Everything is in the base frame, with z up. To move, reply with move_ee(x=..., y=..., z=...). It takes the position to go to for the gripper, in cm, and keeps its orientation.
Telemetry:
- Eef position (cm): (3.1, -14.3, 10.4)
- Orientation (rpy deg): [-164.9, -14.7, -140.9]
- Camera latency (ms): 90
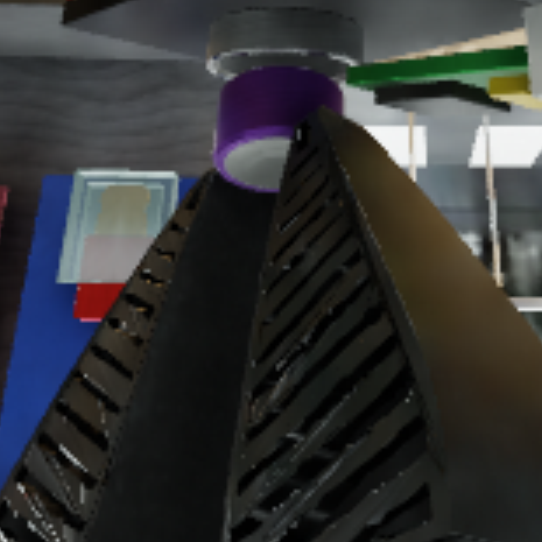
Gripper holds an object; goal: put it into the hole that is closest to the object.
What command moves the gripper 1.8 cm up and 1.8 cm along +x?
move_ee(x=4.9, y=-14.3, z=12.2)
